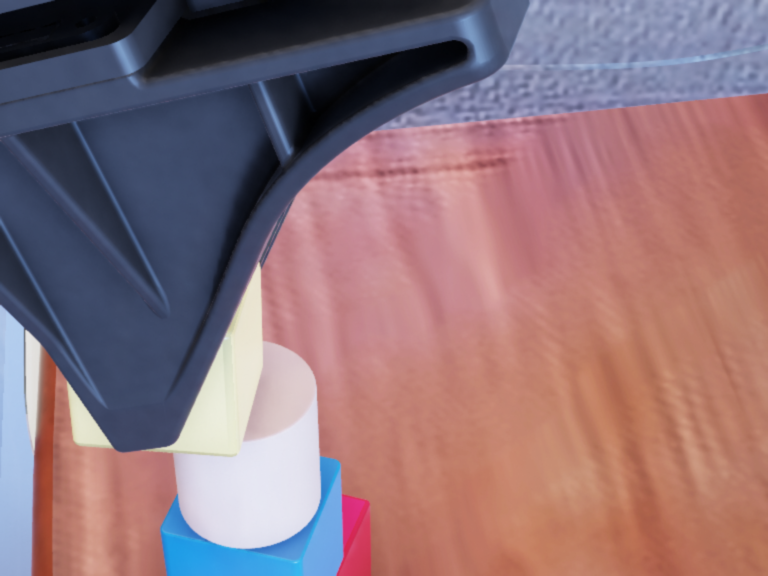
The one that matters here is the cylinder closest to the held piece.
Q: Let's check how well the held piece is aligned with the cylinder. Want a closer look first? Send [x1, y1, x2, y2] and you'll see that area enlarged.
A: [0, 116, 460, 576]
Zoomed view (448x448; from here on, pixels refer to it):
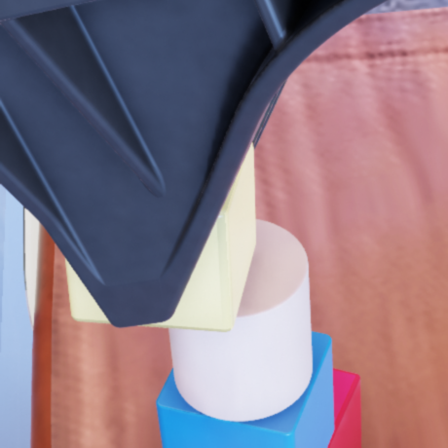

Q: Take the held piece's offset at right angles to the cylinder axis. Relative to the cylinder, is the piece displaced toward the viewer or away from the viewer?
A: Toward the viewer

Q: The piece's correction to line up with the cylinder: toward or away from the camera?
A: Away

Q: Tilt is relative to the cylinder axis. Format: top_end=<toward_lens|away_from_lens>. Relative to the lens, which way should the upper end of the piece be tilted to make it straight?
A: top_end=toward_lens

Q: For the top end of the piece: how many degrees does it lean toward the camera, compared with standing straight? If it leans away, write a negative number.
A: -5.6°

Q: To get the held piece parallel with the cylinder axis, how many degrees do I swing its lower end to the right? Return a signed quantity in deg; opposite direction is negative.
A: 1.7

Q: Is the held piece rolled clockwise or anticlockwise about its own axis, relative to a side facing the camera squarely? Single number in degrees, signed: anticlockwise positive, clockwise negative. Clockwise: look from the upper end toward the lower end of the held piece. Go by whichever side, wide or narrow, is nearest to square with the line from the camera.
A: -13.8

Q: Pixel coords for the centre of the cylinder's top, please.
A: (235, 265)

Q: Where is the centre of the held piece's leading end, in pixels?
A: (166, 281)

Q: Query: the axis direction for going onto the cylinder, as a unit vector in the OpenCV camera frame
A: [0.01, 0.76, 0.65]

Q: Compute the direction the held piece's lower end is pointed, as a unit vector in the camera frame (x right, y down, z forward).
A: [-0.01, 0.82, 0.57]

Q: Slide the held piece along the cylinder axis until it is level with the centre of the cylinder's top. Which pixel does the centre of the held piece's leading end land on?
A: (167, 292)
